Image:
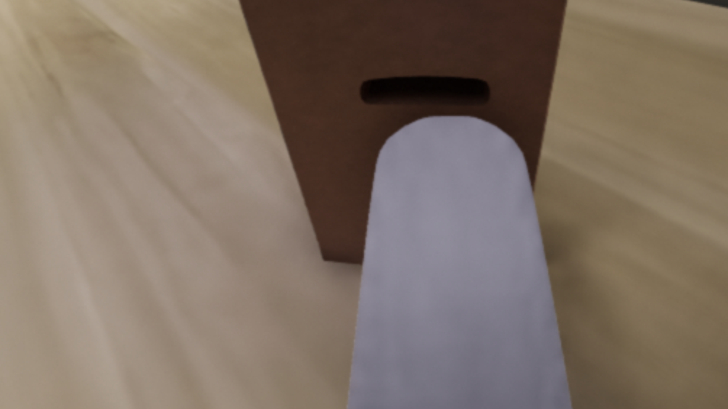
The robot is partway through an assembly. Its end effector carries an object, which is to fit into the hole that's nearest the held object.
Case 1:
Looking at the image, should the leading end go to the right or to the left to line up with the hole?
Left
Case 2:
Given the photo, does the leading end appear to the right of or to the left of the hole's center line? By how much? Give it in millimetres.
5.0 mm right
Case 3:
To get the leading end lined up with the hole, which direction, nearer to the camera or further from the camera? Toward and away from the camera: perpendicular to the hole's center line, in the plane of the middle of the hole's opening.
Further
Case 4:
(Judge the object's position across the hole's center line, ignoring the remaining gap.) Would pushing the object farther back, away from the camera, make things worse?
No
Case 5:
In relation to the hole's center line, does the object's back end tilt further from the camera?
No
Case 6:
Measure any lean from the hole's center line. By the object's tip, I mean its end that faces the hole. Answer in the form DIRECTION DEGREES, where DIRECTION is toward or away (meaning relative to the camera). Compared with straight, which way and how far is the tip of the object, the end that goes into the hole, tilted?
away 4.3
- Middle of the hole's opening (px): [422, 90]
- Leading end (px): [451, 120]
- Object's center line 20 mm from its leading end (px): [449, 224]
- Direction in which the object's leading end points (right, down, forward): [0.22, -0.58, 0.78]
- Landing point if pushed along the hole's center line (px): [453, 68]
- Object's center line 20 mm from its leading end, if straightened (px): [448, 232]
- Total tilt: 4.3 degrees
